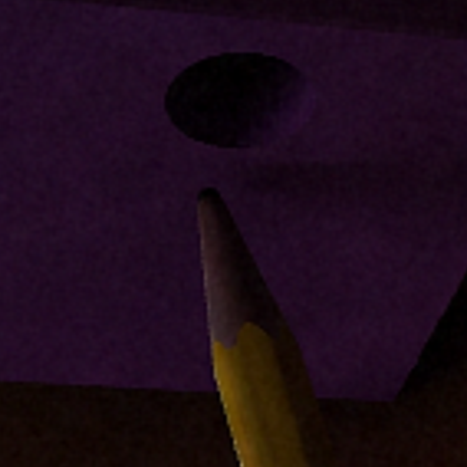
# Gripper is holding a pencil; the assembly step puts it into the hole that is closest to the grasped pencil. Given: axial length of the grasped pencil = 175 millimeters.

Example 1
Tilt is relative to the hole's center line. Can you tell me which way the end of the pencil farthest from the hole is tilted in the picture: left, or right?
Right

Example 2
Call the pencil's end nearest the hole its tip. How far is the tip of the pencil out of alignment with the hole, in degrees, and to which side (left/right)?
12 degrees, left

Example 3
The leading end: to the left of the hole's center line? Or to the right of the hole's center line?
Left

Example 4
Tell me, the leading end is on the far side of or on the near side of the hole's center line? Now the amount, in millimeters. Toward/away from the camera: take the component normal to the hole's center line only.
Far side, 9.5 mm

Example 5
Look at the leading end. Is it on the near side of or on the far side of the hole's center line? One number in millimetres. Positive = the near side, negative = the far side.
-9.5

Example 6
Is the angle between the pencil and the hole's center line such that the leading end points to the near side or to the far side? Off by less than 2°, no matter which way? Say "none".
Far side
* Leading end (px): (206, 190)
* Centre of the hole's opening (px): (240, 102)
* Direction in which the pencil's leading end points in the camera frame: [-0.24, -0.87, 0.43]
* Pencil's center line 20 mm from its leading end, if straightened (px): (212, 403)
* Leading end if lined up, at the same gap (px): (241, 121)
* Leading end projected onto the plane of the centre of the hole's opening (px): (206, 172)
